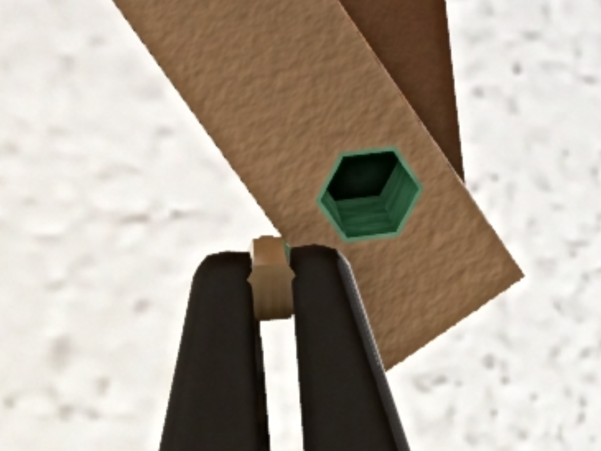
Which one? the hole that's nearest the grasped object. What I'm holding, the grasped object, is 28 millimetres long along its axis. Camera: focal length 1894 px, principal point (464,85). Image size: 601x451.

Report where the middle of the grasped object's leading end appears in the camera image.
(267,244)

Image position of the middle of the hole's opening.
(369,194)

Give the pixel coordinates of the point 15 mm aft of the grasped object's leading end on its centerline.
(269,267)

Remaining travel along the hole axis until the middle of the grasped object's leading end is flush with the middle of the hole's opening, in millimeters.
Can't tell exactly from nearly end-on: probably 0 to 8 mm. A side view would help.

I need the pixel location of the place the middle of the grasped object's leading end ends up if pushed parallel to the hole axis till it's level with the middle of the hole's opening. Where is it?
(264,230)

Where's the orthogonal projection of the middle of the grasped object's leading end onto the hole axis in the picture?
(375,207)

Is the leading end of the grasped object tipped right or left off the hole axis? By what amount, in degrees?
1° right

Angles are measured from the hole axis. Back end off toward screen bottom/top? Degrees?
Toward screen top, 7°

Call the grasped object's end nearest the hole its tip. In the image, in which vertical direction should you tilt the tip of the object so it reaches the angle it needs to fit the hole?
Up

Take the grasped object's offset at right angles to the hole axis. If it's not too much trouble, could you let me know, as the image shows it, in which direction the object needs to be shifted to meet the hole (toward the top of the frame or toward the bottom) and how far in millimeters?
Toward the top of the frame, 3 mm

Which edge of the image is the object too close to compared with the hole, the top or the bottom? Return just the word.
bottom

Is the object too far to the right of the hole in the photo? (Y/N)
N

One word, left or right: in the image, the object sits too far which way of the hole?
left
